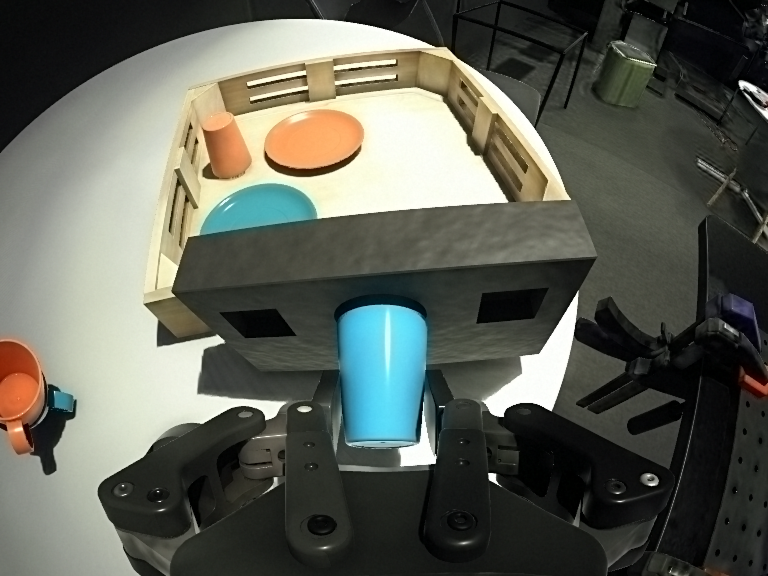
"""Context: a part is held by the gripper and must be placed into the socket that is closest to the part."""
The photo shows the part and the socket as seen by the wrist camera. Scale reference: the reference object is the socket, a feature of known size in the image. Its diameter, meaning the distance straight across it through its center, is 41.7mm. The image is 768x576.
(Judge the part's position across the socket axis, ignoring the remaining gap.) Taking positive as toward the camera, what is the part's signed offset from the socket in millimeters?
-2.3 mm
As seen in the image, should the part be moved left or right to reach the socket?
Left
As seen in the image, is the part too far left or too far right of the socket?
Too far right
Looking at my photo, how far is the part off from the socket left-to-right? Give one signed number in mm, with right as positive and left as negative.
+0.7 mm
